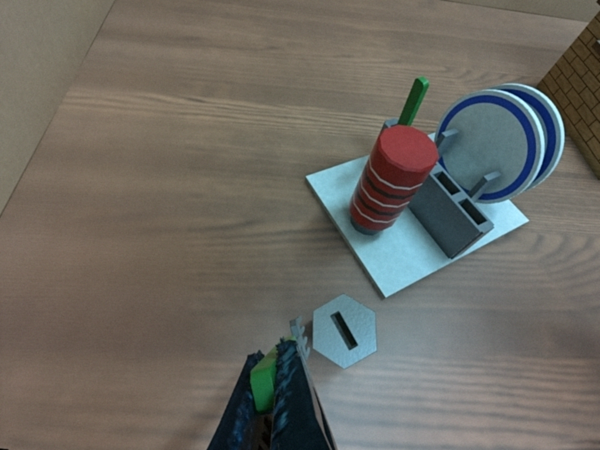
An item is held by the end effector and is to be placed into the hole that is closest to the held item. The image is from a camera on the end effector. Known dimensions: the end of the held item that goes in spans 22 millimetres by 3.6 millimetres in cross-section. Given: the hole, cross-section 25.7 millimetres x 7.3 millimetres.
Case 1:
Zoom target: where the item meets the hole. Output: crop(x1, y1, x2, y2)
crop(240, 230, 410, 400)
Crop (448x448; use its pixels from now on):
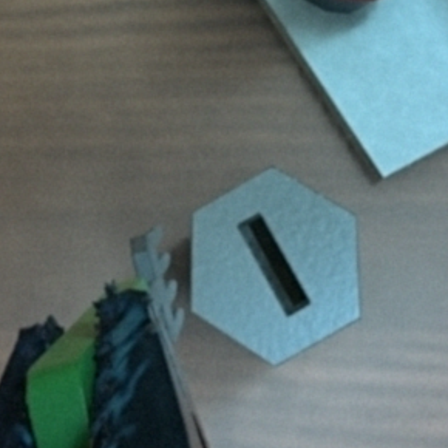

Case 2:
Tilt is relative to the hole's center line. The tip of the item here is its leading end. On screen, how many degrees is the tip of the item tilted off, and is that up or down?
4°, up

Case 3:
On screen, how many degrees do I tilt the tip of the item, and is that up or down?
4°, down

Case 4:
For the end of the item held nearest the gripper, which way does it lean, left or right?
right

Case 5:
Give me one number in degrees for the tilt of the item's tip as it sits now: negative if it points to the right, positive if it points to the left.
+6°

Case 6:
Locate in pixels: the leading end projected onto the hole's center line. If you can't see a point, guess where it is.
[263, 270]

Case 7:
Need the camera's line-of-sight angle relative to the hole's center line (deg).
6°

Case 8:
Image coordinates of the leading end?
[165, 271]

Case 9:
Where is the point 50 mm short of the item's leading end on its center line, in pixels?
[138, 311]

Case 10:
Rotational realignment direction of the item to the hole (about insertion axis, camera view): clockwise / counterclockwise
counterclockwise

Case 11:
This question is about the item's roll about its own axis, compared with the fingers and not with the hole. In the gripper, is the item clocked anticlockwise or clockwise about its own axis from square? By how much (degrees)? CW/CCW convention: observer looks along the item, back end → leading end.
Clockwise, 1°

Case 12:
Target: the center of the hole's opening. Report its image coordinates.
[273, 263]

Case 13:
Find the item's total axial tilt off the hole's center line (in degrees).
7°
